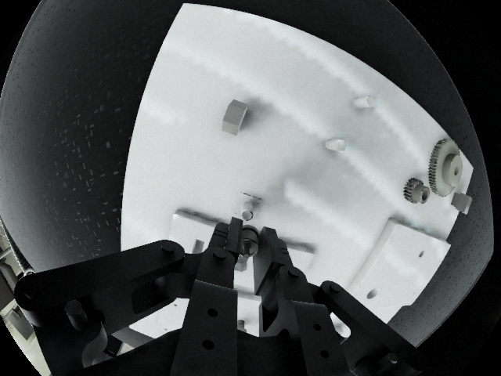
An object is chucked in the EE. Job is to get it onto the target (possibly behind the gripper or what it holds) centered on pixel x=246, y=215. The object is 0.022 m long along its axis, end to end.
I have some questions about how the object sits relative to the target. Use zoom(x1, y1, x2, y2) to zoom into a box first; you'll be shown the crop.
zoom(180, 180, 280, 280)
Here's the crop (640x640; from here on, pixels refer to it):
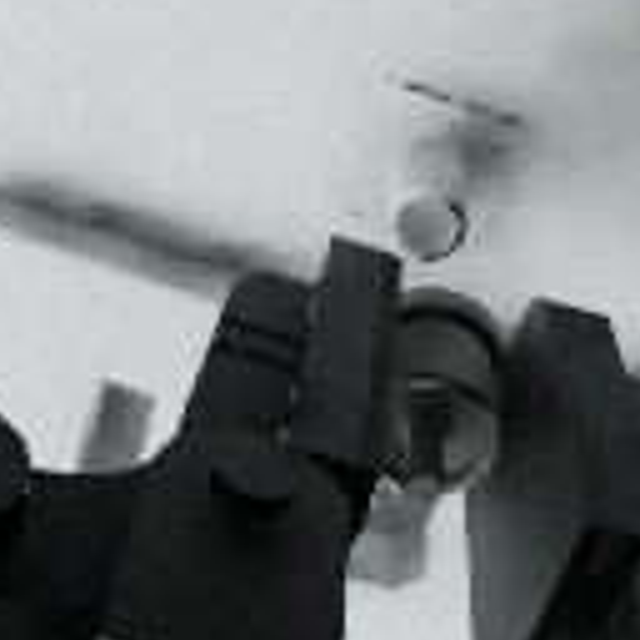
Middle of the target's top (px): (427, 227)
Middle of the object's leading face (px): (430, 349)
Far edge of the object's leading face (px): (431, 411)
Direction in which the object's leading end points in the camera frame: [0.01, -0.32, 0.95]
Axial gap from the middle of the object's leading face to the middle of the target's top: 9 mm
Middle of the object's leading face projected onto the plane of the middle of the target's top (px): (430, 308)

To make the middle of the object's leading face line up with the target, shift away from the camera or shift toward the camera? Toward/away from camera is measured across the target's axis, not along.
Toward

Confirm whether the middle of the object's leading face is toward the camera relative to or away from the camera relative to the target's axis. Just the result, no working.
Away

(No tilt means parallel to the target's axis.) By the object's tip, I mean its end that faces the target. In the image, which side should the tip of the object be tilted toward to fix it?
Left

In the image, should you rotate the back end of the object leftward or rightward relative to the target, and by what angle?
Rightward, 2°
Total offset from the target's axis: 9 mm
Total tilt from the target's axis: 3°
